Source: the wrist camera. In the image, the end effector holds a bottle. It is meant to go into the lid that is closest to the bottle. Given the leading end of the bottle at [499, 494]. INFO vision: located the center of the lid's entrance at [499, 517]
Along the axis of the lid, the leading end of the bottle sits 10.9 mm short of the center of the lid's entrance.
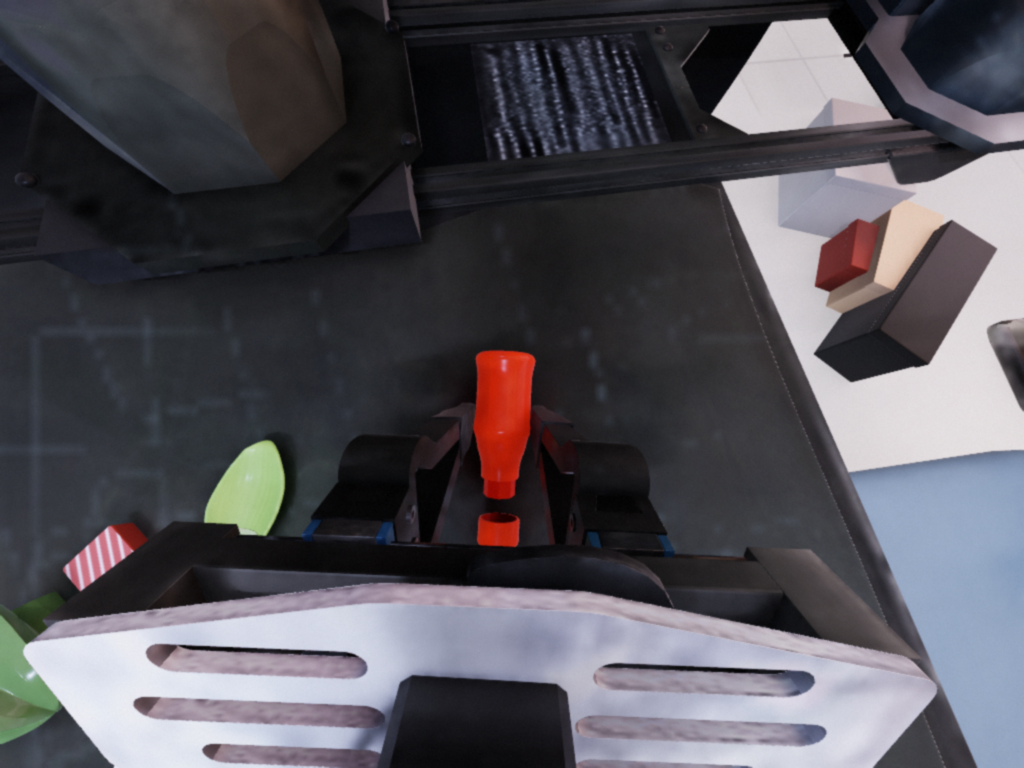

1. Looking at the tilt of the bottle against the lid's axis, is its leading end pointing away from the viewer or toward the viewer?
Away

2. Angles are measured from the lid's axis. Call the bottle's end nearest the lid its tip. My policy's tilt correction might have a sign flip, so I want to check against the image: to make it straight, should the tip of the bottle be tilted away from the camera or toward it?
The tip should be tilted toward the camera.

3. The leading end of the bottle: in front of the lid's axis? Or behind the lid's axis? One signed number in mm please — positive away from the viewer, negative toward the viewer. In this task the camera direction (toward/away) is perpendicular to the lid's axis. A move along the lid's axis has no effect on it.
+1.5

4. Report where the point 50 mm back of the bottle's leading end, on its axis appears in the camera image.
[503, 395]

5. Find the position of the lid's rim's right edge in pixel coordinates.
[516, 518]

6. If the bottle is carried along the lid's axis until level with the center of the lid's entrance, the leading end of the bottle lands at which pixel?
[497, 516]

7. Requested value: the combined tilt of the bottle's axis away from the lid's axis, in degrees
7°

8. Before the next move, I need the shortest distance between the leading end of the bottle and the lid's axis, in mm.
1.7 mm
